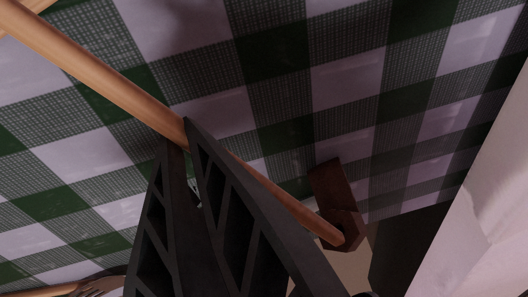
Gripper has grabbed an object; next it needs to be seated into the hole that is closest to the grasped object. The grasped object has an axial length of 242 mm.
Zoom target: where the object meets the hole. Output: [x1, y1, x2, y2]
[300, 180, 400, 280]
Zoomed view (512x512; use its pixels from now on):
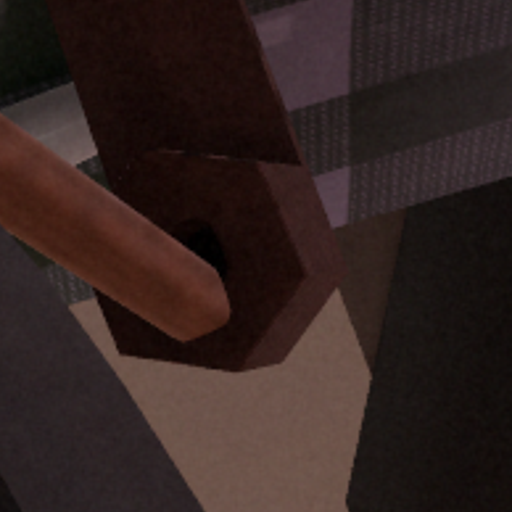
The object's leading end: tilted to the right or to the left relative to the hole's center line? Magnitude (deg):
right, 6.9°
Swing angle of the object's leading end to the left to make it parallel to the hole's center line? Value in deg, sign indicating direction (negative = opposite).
6.9
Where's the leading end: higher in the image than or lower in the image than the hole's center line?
lower
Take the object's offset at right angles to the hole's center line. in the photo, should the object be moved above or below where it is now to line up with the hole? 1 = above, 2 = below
1
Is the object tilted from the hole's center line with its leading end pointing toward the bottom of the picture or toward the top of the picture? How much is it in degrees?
down, 15.2°
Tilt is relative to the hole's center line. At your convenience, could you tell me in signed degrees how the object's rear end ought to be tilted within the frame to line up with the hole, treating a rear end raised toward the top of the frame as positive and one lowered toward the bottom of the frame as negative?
-15.2°
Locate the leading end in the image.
(198, 305)
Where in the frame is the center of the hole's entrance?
(187, 258)
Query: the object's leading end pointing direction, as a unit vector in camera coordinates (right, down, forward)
[0.47, 0.38, 0.80]
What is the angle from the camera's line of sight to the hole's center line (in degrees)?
14.1°
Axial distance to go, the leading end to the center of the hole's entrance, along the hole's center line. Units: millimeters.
Unclear from nearly end-on: probably 0 to 22 mm. A look from the side would settle it.
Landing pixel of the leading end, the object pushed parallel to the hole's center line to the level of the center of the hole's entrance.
(227, 302)
